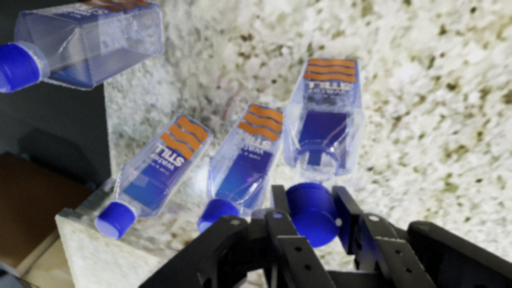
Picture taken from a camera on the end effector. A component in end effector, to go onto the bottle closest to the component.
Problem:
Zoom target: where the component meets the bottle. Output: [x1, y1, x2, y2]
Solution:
[270, 140, 370, 240]
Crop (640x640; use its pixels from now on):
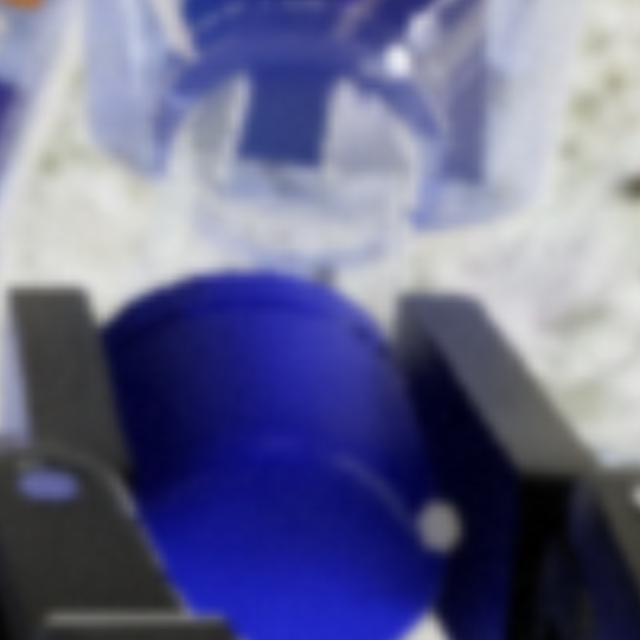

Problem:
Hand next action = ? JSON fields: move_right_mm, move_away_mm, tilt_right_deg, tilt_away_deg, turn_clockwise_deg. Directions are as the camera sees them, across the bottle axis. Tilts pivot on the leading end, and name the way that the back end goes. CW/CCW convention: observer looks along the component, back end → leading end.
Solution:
{"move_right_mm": 2.0, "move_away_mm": -3.9, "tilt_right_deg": -15, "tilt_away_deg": 3, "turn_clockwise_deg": 0}
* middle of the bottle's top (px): (274, 286)
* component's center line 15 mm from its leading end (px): (255, 521)
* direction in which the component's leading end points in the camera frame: [0.02, -0.52, 0.86]
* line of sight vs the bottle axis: 41°
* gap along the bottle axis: 12.9 mm
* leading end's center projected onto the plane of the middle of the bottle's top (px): (248, 311)
